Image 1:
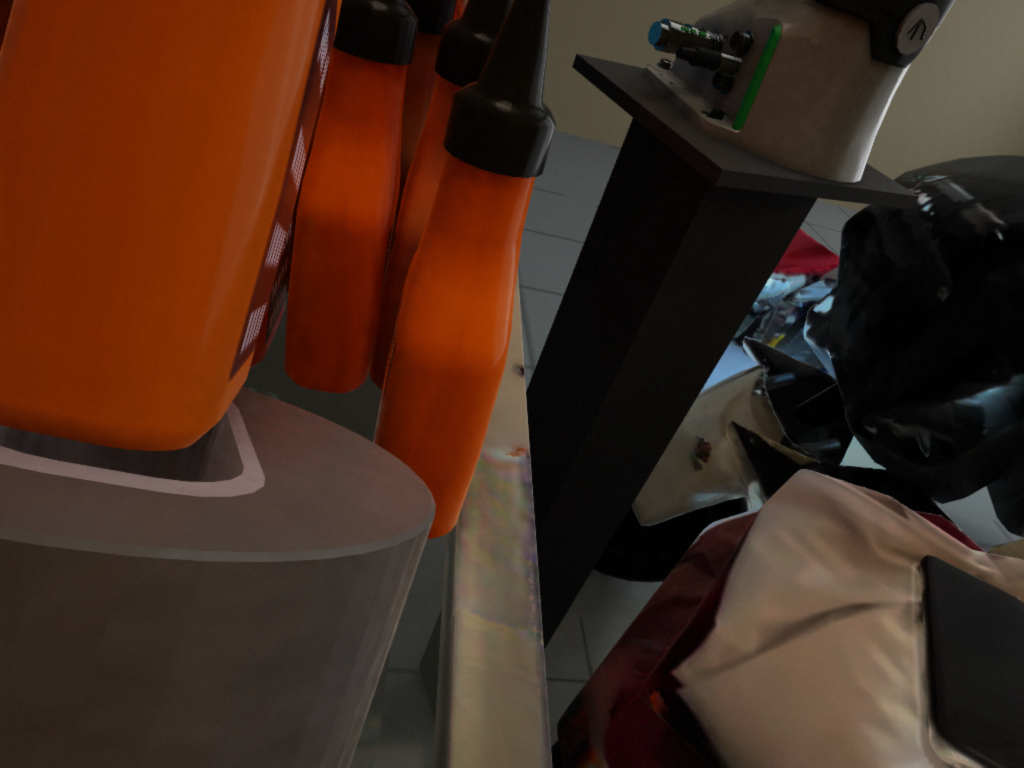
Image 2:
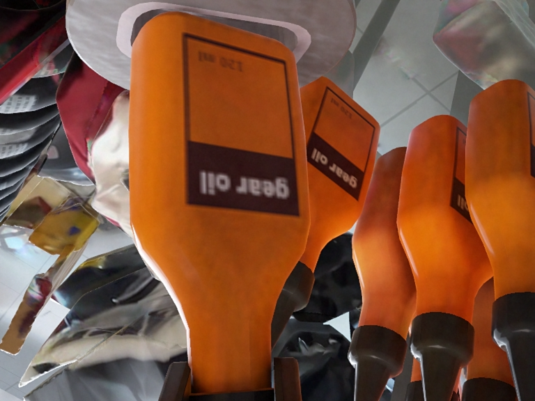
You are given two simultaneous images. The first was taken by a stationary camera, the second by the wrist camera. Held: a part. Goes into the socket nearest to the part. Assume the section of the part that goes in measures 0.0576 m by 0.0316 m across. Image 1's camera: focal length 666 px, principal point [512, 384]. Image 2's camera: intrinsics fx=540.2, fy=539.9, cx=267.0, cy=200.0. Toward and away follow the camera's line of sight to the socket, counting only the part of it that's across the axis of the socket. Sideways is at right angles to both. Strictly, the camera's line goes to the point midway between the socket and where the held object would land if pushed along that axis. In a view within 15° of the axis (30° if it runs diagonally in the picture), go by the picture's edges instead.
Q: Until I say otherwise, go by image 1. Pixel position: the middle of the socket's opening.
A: [123, 409]

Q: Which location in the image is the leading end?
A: [122, 397]

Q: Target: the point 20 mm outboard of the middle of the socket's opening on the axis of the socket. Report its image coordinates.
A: [162, 285]

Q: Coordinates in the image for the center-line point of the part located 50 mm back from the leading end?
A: [202, 71]

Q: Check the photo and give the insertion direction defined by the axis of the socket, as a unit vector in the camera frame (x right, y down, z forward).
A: [-0.32, 0.94, 0.05]

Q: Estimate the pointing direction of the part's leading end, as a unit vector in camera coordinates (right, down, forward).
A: [-0.28, 0.96, 0.08]

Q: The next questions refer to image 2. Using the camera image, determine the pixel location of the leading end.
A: [215, 47]

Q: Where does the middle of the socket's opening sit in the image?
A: [215, 43]

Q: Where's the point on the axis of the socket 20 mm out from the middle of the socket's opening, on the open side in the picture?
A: [217, 94]

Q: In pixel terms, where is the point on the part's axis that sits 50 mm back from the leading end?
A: [221, 178]

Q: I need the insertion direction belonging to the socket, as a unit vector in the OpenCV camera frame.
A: [-0.06, -0.96, 0.27]

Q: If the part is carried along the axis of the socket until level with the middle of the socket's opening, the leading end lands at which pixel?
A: [215, 42]

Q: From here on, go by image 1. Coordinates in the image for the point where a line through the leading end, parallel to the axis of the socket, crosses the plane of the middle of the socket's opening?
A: [118, 408]

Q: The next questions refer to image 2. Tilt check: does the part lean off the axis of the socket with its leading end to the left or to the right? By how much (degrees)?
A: 0°

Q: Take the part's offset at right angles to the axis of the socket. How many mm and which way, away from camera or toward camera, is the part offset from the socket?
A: 0.7 mm toward the camera.

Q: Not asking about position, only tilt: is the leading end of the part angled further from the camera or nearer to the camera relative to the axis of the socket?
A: Further

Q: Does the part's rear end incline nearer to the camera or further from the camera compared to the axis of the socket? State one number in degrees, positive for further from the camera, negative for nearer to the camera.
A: -3

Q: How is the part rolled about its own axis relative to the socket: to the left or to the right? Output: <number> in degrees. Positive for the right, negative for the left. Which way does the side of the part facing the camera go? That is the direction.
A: 11

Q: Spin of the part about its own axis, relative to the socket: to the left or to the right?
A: Right
